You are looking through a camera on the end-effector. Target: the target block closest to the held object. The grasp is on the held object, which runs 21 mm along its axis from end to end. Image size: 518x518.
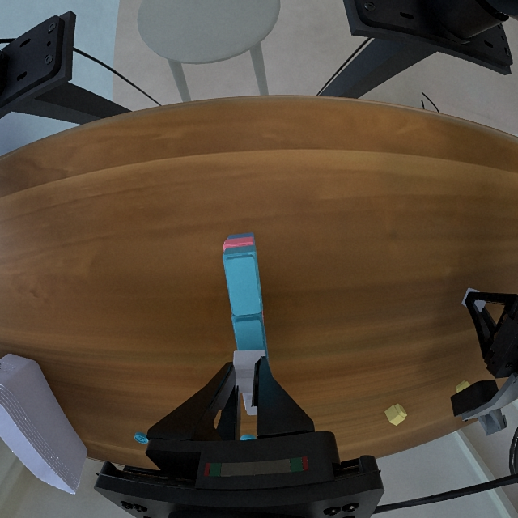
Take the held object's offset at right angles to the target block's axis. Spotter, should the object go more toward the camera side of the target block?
Yes
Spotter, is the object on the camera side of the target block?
No
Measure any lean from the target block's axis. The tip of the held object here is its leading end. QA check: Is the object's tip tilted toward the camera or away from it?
The tip is tilted 12° toward the camera.
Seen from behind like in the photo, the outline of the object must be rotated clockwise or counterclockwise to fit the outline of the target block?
counterclockwise
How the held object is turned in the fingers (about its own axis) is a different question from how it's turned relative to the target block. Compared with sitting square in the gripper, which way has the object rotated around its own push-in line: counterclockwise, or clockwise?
It has rotated clockwise, by 9 degrees.
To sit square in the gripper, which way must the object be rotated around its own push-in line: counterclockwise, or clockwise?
It must be rotated counterclockwise, by 9 degrees.
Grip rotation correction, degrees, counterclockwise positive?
+9°
